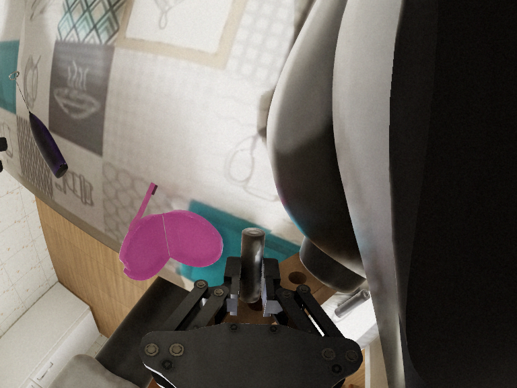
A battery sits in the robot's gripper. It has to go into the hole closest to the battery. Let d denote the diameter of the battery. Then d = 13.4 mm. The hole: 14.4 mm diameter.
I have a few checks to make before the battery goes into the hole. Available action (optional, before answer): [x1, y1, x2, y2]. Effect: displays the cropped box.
[190, 220, 320, 350]
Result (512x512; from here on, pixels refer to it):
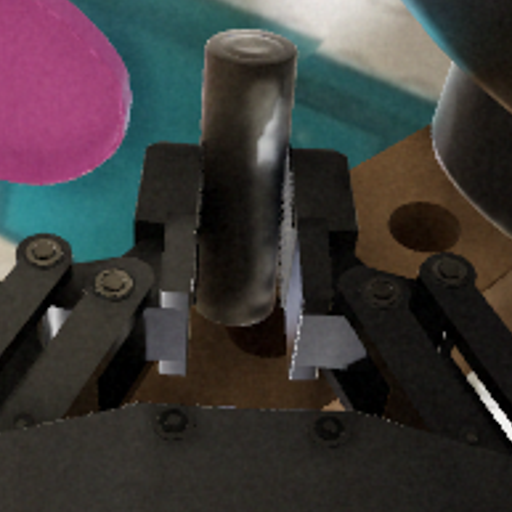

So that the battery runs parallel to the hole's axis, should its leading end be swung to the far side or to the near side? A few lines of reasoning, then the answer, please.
If it were straight, the battery would be seen about 41° from end-on
It's seen about 52° from end-on
Its tail end leans 52 - 41 = 11° to the far side, so its leading end points to the near side
=> Far side

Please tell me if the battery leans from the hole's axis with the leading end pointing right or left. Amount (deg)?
Left, 1°

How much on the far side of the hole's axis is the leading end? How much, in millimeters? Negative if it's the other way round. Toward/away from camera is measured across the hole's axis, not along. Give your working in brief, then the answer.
Leading end at (233, 308), hole at (268, 325)
Gap along the axis ≈ 6.6 mm
Pushed straight in, it lands at (231, 332)
Its miss has a component of 10.0 px to the near side
Scale that way ≈ 4.38 px/mm
Offset = 10.0 / 4.38 = 2.3 mm
=> -2.3

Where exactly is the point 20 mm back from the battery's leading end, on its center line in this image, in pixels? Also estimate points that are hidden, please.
(240, 208)

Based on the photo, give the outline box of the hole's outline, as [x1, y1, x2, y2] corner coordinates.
[226, 294, 310, 357]

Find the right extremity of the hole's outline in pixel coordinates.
(310, 327)

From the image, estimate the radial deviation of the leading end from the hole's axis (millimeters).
6.5 mm

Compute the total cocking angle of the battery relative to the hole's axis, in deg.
11°
